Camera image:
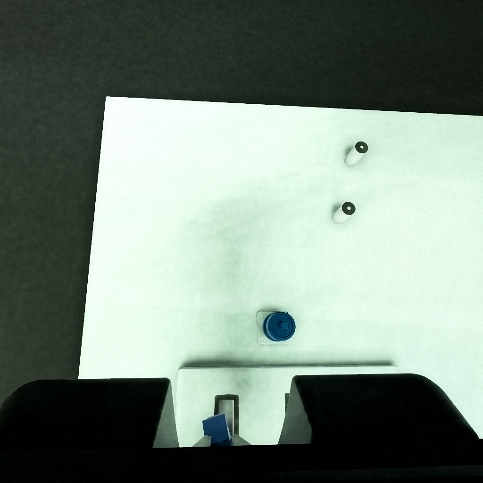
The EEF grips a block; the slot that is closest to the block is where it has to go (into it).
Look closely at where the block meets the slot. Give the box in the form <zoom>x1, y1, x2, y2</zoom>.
<zoom>160, 360, 280, 480</zoom>
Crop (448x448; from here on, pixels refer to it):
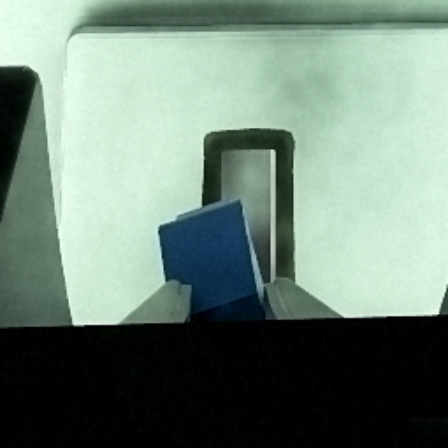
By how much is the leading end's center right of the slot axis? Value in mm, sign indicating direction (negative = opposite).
-4
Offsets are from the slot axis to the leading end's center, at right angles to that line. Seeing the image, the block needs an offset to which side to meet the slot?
The right
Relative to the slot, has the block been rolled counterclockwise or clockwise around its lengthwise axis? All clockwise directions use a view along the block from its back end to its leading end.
counterclockwise
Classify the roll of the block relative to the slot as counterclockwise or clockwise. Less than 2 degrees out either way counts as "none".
counterclockwise
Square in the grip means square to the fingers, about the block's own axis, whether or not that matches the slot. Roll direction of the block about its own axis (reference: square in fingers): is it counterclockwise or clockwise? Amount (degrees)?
16 degrees counterclockwise
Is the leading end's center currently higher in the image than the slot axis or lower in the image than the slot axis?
lower
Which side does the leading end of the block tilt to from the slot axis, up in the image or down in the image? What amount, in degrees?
0 degrees
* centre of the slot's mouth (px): [248, 228]
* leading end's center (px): [224, 288]
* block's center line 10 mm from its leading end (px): [225, 312]
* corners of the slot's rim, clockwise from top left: [220, 150], [276, 149], [276, 308], [219, 310]
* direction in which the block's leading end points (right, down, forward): [-0.07, 0.24, 0.97]
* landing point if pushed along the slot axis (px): [218, 248]
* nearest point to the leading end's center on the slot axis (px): [257, 265]
